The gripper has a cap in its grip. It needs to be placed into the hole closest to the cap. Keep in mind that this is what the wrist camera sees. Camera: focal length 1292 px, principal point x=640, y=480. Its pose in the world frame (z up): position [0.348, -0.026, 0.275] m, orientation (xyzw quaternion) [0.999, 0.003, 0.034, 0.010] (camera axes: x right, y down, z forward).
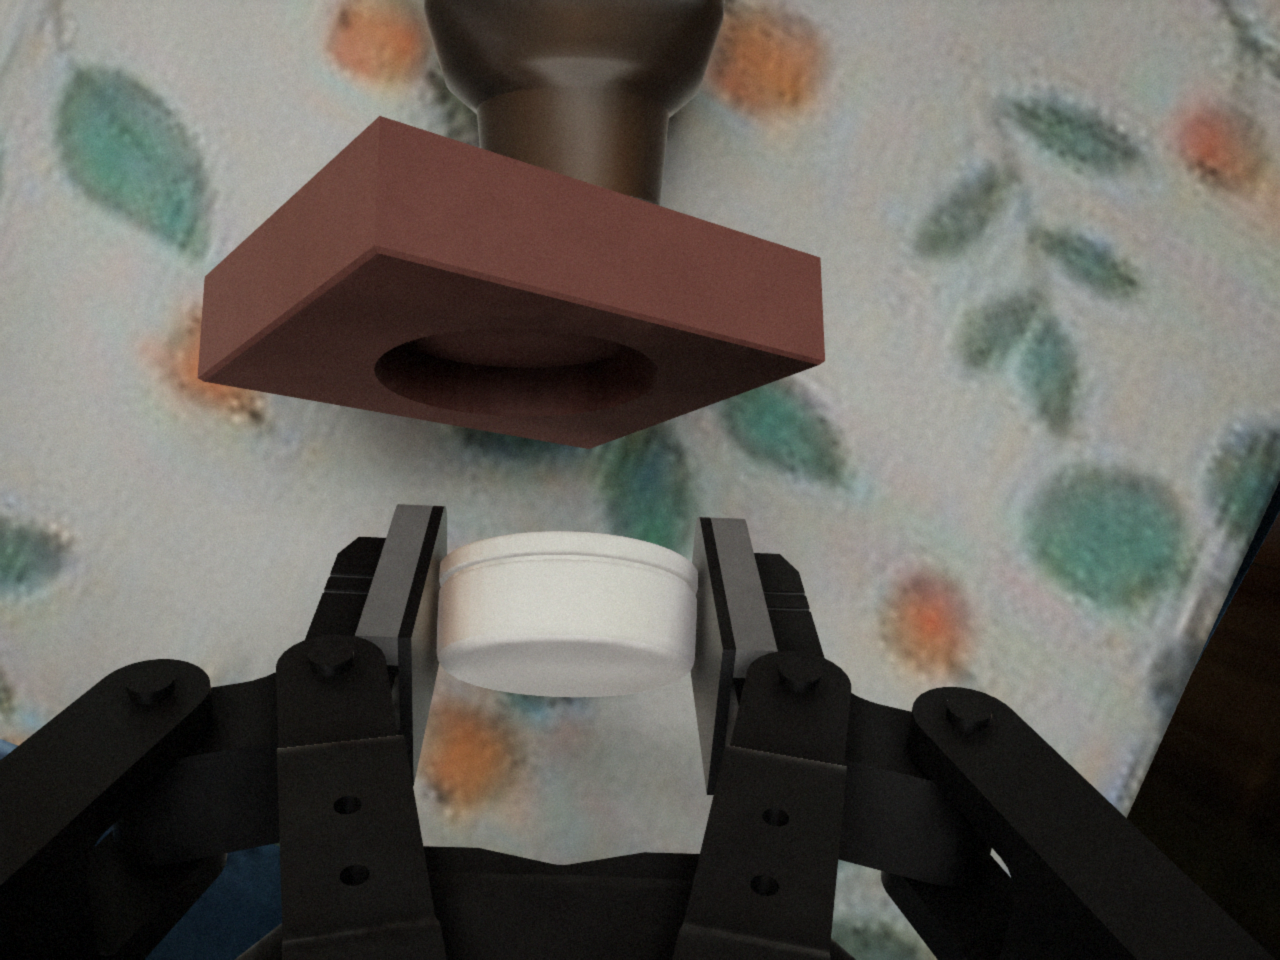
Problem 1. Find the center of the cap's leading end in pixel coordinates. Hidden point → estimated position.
x=569, y=573

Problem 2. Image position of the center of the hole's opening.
x=518, y=377

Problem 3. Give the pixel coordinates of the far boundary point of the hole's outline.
x=520, y=416

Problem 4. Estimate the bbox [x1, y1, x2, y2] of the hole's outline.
[374, 328, 659, 416]

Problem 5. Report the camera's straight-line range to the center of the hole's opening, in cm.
19.8 cm

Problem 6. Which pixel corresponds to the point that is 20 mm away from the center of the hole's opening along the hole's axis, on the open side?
x=517, y=505

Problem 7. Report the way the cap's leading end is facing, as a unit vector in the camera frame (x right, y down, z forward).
[0.01, -0.93, 0.38]

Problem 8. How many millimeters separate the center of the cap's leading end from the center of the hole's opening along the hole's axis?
30.9 mm

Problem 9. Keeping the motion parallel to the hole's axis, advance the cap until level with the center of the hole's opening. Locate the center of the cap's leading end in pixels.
x=569, y=370

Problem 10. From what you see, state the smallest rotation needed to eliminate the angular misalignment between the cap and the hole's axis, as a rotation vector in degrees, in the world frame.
[9, 0, 2]

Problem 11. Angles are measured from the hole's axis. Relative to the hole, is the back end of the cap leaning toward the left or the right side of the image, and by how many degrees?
Toward the left side, 2 degrees

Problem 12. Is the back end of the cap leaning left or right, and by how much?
Left, 2°

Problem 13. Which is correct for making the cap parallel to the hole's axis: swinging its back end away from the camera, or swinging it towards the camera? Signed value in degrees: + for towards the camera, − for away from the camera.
-9

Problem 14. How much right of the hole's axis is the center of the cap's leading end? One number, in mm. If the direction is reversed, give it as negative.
7.7

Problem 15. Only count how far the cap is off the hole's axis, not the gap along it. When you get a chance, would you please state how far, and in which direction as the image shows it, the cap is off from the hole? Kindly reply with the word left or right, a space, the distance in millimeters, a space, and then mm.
right 7.7 mm

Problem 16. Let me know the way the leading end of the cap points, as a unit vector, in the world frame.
[0.03, 0.92, -0.39]

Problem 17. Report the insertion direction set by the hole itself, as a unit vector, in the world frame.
[0.00, 0.97, -0.25]

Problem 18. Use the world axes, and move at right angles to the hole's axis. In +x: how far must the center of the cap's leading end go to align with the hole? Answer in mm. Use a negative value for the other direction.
-7.7

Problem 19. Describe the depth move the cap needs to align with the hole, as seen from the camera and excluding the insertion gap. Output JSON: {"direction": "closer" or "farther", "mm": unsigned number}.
{"direction": "farther", "mm": 3.7}

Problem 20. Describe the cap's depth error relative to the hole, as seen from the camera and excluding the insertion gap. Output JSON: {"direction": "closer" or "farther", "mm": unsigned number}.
{"direction": "closer", "mm": 3.7}
